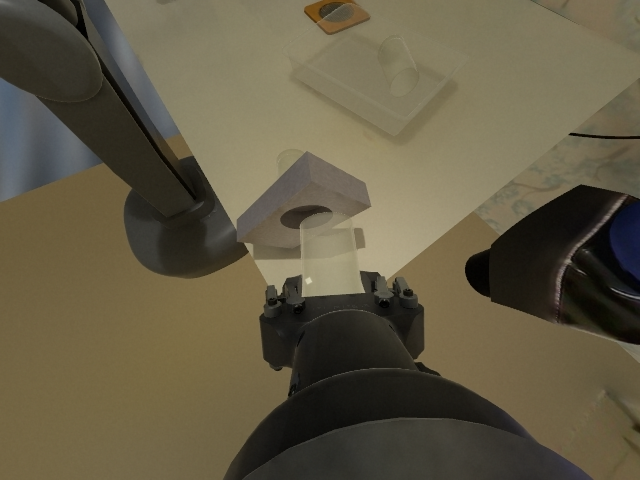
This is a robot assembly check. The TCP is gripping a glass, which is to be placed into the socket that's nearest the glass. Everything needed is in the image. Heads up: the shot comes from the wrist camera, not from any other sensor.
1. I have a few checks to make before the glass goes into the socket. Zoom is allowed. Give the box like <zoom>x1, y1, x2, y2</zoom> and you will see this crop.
<zoom>260, 150, 430, 320</zoom>
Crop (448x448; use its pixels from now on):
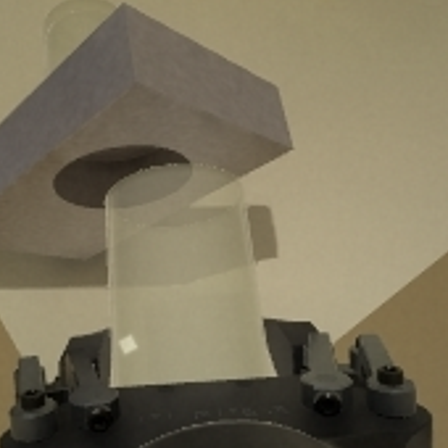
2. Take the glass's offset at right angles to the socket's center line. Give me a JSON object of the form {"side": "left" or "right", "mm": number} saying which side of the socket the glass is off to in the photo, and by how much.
{"side": "right", "mm": 22.0}
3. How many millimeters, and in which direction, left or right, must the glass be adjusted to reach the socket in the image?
22.0 mm, left
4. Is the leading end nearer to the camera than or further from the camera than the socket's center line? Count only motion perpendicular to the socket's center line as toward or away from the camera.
nearer
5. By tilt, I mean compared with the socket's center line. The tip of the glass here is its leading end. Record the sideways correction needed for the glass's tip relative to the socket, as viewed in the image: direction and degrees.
Left, 4°
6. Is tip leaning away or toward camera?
away
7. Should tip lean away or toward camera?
toward
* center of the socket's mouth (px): [123, 180]
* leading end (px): [174, 199]
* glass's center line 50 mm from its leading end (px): [184, 305]
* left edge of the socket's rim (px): [55, 191]
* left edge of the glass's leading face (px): [105, 205]
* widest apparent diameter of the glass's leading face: 140 px
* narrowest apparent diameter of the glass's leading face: 64 px
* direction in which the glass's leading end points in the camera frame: [-0.07, -0.92, 0.39]
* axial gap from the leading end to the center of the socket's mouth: 17.3 mm
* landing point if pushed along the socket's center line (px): [168, 165]
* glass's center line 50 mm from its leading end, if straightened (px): [193, 306]
